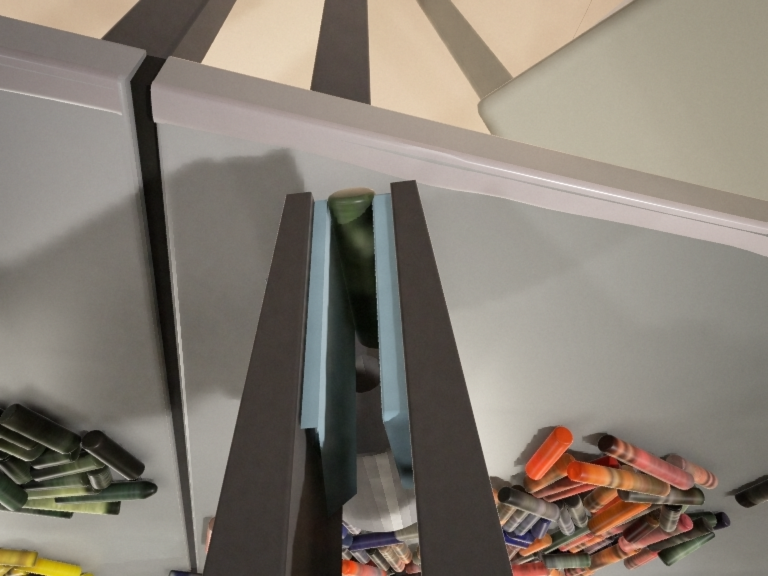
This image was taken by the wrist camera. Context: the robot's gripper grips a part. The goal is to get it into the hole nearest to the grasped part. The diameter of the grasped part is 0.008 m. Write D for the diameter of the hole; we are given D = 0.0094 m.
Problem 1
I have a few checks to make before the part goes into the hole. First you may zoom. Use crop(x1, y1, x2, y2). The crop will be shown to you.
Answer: crop(270, 210, 540, 480)
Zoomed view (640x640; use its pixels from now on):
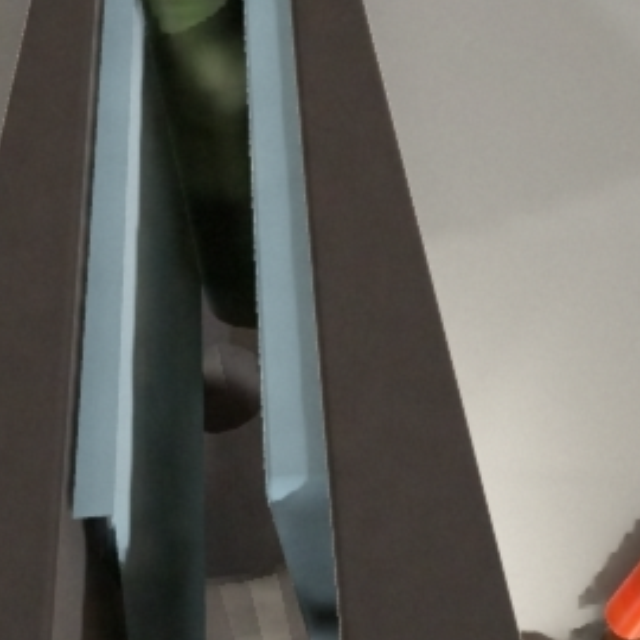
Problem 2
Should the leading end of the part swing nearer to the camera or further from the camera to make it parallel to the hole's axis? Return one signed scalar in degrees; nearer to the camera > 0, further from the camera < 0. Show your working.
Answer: If it were straight, the part would be seen about 38° from end-on
It's seen about 46° from end-on
Its back end leans 46 - 38 = 8° further from the camera, so its leading end points nearer to the camera
Final answer: -8
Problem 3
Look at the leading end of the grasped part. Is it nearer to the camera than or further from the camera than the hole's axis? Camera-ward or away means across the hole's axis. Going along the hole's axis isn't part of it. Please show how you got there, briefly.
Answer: Leading end at [256, 308], hole at [217, 387]
Gap along the axis ≈ 7.9 mm
Pushed straight in, it lands at [265, 360]
Its miss has a component of 15.7 px further from the camera
Scale that way ≈ 9.18 px/mm
Offset = 15.7 / 9.18 = 1.7 mm
Final answer: Further
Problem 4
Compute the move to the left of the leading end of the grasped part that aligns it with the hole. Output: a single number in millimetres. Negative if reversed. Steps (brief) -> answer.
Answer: Leading end at [256, 308], hole at [217, 387]
Gap along the axis ≈ 7.9 mm
Pushed straight in, it lands at [265, 360]
Its miss has a component of 52.7 px to the right
Scale that way ≈ 11.06 px/mm
Offset = 52.7 / 11.06 = 4.8 mm
Final answer: 4.8
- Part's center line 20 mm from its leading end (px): [222, 120]
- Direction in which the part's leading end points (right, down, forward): [0.12, 0.77, 0.62]
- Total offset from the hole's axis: 5.1 mm
